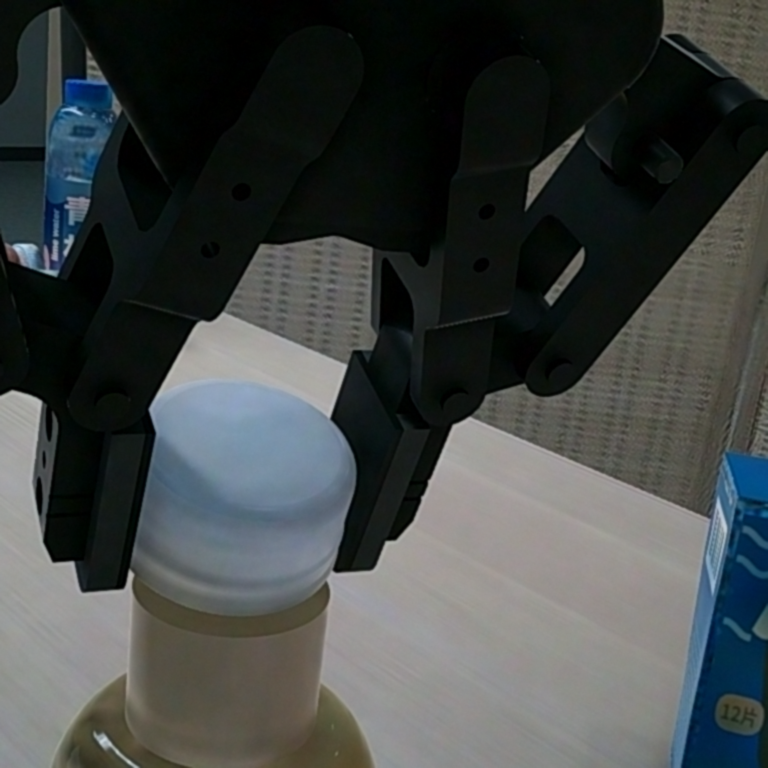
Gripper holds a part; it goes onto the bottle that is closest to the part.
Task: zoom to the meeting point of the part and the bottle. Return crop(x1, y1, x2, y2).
crop(30, 290, 430, 690)
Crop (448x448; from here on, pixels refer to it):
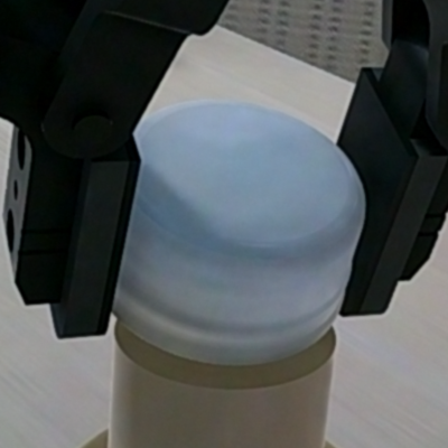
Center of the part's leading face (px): [219, 269]
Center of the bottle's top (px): [226, 330]
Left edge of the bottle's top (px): [113, 323]
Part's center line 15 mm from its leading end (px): [236, 199]
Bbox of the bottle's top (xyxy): [114, 280, 336, 389]
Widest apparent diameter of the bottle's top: 223 px
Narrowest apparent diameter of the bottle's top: 108 px
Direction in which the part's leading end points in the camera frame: [-0.26, 0.79, 0.55]
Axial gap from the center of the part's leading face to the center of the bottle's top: 8.1 mm
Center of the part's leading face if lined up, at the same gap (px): [230, 285]
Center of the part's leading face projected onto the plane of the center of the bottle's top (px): [215, 314]
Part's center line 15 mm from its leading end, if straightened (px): [226, 183]
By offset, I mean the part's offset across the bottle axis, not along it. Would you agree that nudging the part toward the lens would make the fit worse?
No
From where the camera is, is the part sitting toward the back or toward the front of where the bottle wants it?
back
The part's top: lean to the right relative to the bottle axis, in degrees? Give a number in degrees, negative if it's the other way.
+7
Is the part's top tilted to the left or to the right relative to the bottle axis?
Right
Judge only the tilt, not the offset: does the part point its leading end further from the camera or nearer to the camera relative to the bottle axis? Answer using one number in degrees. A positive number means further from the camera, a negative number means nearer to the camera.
+17
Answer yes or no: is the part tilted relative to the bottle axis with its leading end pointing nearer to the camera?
No
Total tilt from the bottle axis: 18°
